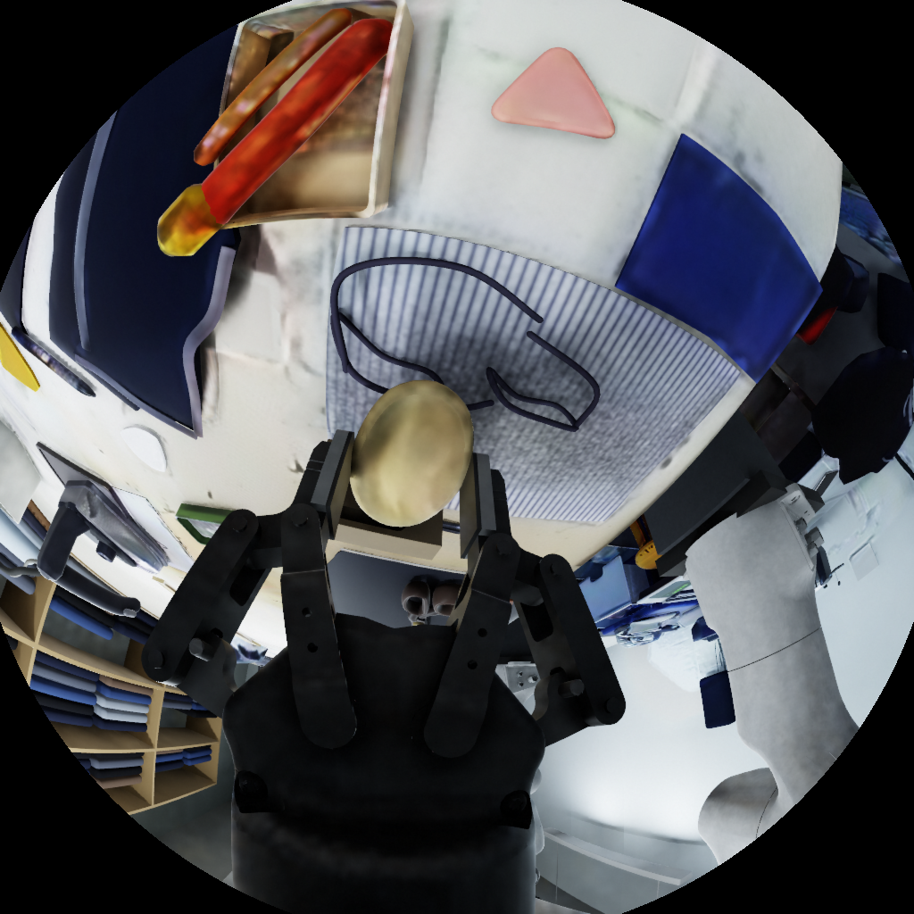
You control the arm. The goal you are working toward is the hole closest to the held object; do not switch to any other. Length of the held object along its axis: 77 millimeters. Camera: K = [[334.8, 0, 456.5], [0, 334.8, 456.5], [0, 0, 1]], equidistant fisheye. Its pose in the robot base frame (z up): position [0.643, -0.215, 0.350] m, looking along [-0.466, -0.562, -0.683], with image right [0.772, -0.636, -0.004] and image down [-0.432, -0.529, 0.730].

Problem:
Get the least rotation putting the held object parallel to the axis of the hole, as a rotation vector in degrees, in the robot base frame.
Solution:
[4, -7, -1]

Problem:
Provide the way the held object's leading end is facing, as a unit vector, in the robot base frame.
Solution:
[-0.85, -0.50, 0.15]

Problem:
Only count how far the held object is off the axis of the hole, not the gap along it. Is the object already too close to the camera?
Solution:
Yes

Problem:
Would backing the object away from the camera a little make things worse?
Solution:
No

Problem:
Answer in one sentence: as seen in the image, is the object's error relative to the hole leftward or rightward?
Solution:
Its error is rightward.

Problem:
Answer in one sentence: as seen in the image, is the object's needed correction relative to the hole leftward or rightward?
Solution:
Its needed correction is leftward.

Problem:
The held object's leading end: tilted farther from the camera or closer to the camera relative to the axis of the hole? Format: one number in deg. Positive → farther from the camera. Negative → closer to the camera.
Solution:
-8

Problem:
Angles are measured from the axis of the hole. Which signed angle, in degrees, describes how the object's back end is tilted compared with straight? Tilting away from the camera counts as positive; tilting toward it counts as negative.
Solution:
+8°

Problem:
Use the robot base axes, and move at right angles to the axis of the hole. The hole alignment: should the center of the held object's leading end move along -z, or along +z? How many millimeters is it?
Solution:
6.7 mm -z

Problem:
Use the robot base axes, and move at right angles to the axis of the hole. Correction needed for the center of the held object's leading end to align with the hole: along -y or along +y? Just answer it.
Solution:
+y

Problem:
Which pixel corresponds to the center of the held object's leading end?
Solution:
(388, 523)

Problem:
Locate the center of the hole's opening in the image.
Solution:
(369, 518)

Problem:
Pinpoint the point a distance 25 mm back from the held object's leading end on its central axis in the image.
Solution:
(400, 488)

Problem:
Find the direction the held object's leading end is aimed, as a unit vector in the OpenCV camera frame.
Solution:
[-0.34, 0.74, 0.58]

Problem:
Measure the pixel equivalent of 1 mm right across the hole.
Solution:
1.9

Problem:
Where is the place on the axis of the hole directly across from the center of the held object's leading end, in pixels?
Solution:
(372, 508)

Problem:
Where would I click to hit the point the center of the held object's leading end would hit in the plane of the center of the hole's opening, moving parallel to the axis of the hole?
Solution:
(384, 533)
